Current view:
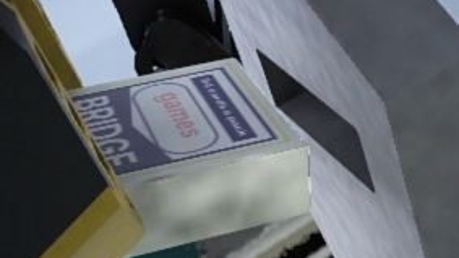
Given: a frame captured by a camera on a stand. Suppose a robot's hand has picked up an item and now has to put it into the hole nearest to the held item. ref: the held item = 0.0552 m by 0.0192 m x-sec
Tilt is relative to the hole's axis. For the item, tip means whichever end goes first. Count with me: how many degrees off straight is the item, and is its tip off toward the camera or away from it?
3 degrees, away from the camera.
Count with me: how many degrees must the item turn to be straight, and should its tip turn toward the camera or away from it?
3 degrees, toward the camera.
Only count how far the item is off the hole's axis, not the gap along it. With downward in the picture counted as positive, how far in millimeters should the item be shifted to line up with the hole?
+2.1 mm
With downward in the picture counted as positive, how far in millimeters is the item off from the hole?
-2.1 mm
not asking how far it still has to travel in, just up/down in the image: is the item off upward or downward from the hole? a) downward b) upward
b
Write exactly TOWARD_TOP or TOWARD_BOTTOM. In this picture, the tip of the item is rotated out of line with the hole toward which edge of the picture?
TOWARD_BOTTOM
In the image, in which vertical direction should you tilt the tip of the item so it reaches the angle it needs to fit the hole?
Up
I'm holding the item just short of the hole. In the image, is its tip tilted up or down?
Down
